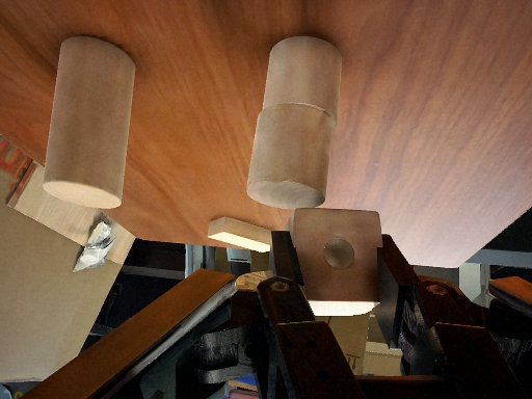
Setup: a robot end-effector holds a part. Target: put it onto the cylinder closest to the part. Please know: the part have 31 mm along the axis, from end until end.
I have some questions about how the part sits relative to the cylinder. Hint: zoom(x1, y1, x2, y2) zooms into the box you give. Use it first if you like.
zoom(220, 90, 470, 340)
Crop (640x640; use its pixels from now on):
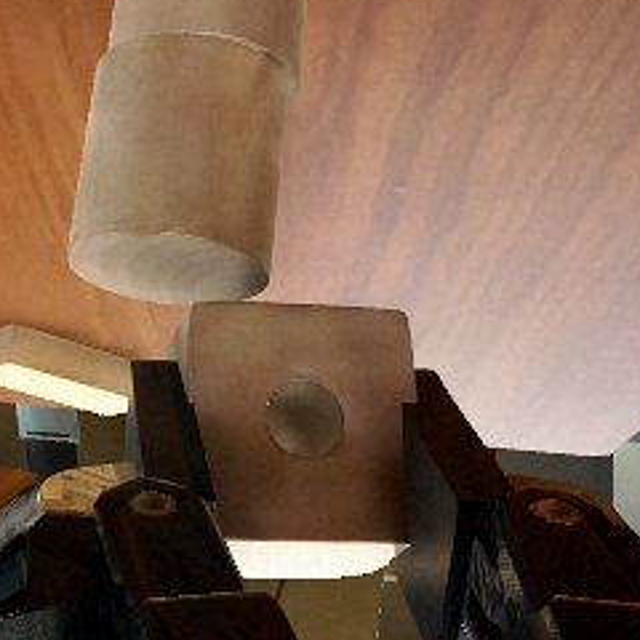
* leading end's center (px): [275, 338]
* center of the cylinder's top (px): [167, 272]
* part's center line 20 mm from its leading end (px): [280, 482]
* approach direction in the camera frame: [0.12, -0.94, 0.33]
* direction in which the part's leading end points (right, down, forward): [0.01, -0.93, 0.37]
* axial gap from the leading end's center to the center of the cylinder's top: 7.7 mm
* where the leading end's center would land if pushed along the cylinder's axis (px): [279, 286]
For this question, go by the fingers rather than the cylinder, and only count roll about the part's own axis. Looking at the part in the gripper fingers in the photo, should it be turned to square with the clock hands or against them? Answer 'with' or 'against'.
against
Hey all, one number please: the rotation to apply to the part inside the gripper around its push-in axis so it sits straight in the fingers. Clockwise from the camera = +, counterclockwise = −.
-3°
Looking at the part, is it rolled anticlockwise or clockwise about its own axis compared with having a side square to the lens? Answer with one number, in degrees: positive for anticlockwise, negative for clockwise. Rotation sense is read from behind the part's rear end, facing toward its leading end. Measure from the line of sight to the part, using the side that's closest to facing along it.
-13
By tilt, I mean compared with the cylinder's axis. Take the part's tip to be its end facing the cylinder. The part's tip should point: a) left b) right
b
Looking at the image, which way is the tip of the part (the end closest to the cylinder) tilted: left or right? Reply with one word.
left
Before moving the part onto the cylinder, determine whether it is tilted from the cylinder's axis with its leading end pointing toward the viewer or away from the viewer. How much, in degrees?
2 degrees away
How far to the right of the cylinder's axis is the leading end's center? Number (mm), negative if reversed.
15.7
